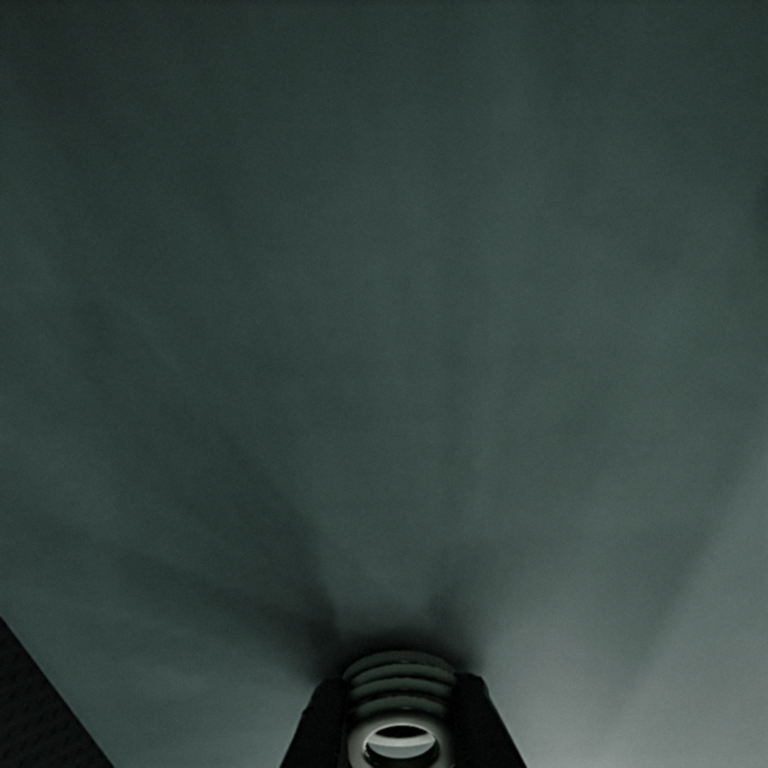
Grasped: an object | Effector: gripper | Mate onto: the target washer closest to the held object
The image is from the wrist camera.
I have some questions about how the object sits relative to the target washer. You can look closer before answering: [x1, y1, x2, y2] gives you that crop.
[270, 518, 520, 768]
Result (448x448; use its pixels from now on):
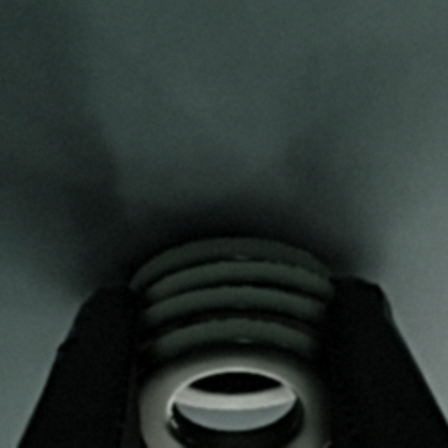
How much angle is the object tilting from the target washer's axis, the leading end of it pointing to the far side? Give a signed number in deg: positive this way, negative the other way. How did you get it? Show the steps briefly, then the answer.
If it were straight, the object would be seen about 67° from end-on
It's seen about 58° from end-on
Its rear end leans 67 - 58 = 9° to the near side, so its leading end points to the far side
So: 9
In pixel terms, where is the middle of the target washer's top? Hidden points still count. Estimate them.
(234, 364)
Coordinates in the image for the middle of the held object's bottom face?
(234, 391)
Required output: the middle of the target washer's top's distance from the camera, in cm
10.4 cm
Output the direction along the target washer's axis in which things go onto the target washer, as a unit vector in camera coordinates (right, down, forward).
[0.00, -0.57, 0.82]
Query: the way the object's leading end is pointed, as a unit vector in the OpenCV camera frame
[0.00, -0.43, 0.90]
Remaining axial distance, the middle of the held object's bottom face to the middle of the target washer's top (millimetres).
2.0 mm
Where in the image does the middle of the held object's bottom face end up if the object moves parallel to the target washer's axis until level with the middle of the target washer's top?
(233, 366)
